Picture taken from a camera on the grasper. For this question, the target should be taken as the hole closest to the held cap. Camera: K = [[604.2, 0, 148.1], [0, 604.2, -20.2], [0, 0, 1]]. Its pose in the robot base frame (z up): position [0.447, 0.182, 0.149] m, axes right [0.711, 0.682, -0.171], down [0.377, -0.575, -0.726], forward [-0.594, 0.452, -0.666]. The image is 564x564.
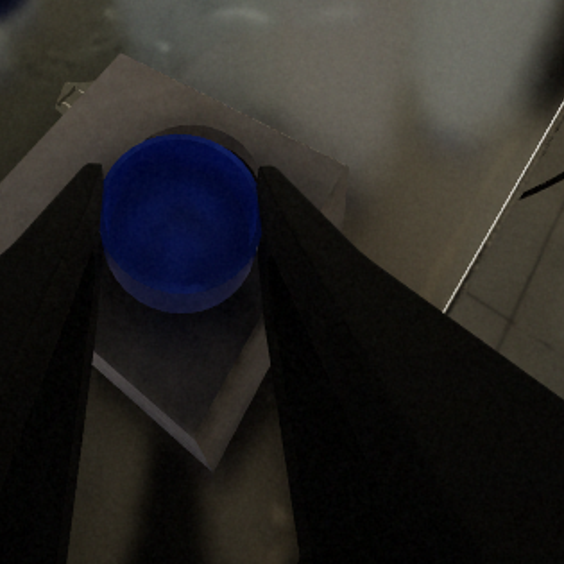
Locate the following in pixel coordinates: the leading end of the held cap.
(179, 233)

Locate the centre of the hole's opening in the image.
(186, 188)

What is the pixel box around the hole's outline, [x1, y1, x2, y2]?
[113, 125, 262, 265]

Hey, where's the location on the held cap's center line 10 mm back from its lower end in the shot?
(179, 208)

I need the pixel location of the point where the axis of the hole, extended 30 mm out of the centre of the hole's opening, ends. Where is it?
(165, 106)

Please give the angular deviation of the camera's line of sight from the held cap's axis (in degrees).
24

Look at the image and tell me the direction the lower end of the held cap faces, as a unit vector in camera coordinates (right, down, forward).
[0.02, 0.73, 0.68]

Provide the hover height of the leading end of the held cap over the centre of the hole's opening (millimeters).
8

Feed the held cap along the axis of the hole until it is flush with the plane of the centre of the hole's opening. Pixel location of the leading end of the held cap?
(184, 250)

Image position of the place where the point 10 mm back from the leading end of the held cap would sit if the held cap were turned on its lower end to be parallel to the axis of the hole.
(171, 208)

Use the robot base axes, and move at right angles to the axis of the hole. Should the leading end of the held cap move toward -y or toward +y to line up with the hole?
+y

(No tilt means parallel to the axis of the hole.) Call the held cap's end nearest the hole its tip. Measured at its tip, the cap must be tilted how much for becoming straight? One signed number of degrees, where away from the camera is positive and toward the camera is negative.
-2°

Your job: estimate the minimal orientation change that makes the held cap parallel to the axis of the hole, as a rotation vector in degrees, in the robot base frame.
[6, -7, 0]

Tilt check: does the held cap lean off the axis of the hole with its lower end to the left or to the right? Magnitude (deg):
8° left

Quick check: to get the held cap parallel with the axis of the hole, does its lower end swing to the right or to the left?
right

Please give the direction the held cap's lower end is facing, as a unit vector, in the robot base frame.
[-0.12, -0.10, -0.99]

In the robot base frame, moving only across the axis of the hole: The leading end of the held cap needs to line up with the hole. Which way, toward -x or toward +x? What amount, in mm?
8 mm -x

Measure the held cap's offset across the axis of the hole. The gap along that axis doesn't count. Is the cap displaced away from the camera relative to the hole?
No

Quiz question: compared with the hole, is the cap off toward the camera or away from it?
Toward it
